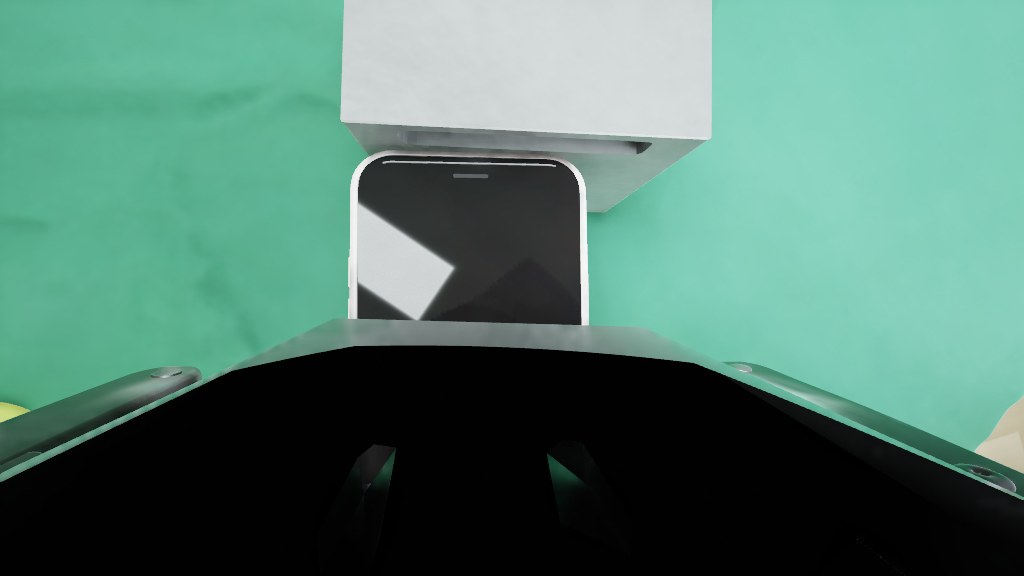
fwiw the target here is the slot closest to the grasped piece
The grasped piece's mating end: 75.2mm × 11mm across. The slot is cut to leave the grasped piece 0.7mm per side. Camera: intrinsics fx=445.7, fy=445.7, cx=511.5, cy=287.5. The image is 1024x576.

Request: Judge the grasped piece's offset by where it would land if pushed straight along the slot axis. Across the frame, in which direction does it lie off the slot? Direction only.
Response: left
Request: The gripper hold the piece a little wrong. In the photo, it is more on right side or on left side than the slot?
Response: Left side
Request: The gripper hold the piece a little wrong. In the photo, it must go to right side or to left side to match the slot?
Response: Right side
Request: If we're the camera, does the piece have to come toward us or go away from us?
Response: toward us
